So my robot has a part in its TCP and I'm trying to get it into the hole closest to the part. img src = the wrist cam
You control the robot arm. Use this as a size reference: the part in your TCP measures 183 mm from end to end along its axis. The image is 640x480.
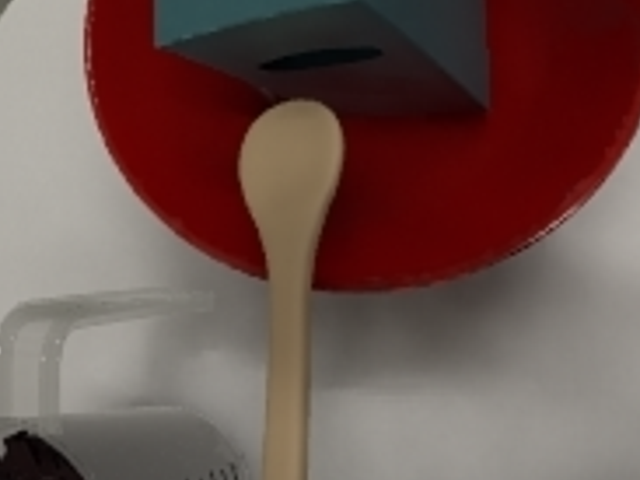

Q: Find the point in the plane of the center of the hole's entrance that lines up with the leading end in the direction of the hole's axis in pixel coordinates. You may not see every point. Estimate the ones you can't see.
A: (287, 64)

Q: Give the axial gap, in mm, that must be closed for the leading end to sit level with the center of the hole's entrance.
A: 11.0 mm

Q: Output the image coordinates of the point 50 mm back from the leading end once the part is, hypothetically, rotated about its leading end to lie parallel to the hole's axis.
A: (284, 298)

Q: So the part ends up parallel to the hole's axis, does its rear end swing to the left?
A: yes

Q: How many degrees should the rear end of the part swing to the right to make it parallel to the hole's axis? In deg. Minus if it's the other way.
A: -2

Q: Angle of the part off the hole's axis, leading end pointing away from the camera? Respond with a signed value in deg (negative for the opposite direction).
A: 13

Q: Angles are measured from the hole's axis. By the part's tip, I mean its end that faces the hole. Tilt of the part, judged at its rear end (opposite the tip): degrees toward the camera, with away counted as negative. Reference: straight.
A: 13°

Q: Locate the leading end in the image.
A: (288, 104)

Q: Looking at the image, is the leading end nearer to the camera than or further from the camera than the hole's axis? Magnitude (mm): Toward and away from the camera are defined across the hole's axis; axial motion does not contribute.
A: Unclear from this view: probably between 0.0 mm and 11.0 mm further. I'd look again from closer, or from another side.

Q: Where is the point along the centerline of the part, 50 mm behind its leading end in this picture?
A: (290, 293)

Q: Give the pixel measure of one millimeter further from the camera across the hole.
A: 1.3

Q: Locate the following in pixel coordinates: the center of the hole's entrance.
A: (317, 59)

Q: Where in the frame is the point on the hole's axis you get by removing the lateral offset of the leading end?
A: (318, 99)
